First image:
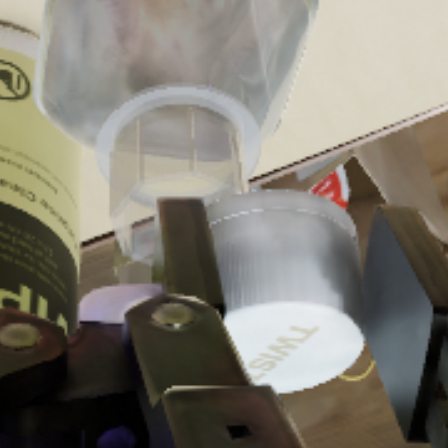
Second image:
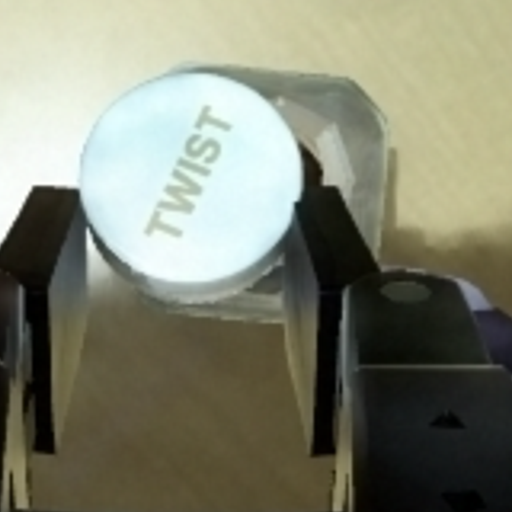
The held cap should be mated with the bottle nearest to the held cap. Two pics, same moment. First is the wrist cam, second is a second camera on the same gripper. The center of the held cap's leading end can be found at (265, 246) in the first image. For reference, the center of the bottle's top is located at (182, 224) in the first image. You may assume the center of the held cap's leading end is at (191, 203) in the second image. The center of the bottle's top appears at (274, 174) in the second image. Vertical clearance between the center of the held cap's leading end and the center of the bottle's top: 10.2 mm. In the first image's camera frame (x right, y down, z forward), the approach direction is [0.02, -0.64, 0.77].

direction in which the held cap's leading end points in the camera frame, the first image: [0.00, -0.73, 0.68]
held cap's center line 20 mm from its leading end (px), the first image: (275, 344)
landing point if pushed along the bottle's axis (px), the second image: (192, 205)
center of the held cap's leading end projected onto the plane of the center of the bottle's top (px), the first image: (259, 206)
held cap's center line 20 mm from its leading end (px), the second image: (189, 178)

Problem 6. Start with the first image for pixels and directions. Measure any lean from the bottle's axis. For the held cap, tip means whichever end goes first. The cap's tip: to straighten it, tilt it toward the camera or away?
Away, by 7°.

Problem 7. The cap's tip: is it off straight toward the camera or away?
Toward, by 7°.
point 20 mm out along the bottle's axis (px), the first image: (187, 306)

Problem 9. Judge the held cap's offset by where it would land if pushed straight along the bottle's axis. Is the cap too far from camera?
No
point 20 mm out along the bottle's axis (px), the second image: (286, 165)

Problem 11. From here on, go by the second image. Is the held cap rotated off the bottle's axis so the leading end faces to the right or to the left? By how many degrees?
right, 1°
